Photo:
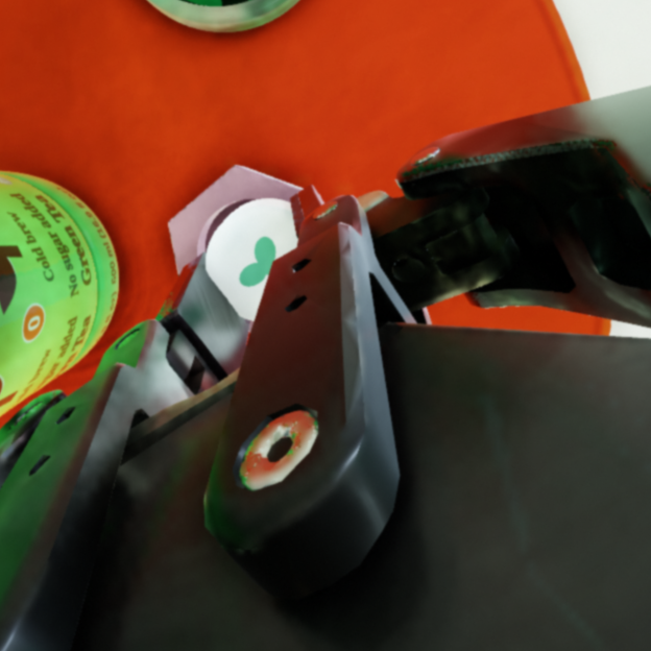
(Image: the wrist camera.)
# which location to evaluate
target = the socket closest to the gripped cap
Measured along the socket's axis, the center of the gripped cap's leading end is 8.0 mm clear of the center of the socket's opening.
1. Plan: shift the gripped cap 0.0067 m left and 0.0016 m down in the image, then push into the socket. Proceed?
Not yet. Tilt the gripped cap's back end 2.4° left and 4.7° up in the image, pivoting on its leading end. Then make that move, and slide it straight in.
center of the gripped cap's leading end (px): [269, 251]
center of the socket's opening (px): [250, 253]
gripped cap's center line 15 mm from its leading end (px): [265, 265]
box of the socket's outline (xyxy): [197, 199, 304, 305]
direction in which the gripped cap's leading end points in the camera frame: [-0.01, -0.18, 0.98]
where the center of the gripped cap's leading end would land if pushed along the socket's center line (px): [273, 248]
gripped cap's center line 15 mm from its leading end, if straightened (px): [263, 260]
